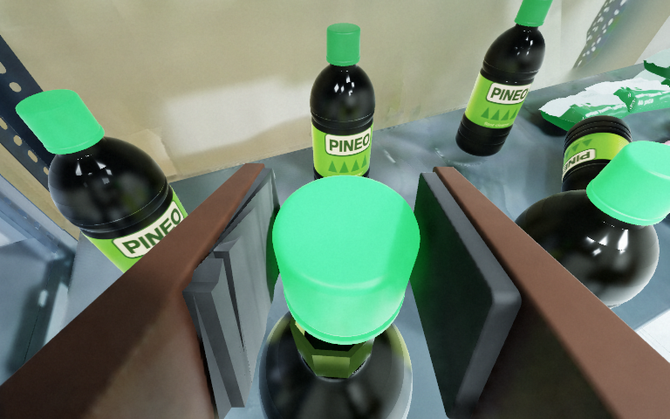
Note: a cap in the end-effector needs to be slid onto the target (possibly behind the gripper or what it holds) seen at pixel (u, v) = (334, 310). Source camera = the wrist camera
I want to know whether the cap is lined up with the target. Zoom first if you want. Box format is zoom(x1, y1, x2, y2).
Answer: zoom(230, 190, 450, 410)
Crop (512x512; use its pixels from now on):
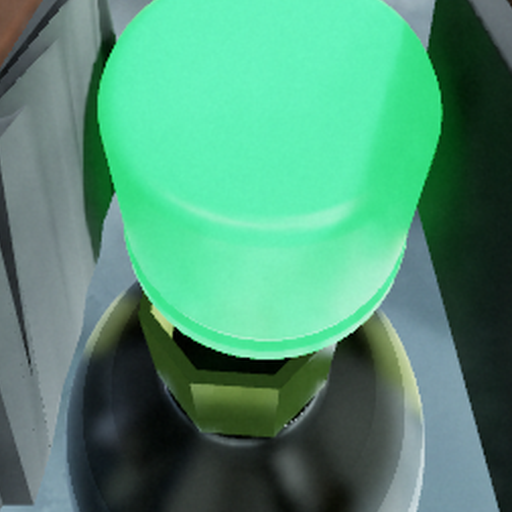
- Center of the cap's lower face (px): [264, 214]
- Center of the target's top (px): [241, 280]
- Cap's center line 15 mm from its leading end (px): [266, 141]
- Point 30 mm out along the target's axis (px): [239, 134]
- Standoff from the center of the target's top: 10.4 mm
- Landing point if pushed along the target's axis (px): [263, 256]
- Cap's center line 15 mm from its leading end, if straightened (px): [267, 136]
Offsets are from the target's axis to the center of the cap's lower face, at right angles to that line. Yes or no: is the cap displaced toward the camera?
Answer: No
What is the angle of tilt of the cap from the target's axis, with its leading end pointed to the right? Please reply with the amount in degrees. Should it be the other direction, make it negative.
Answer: +0.2
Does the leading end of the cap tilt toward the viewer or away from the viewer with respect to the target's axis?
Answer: Away
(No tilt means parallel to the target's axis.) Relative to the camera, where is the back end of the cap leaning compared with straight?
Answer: Toward the camera
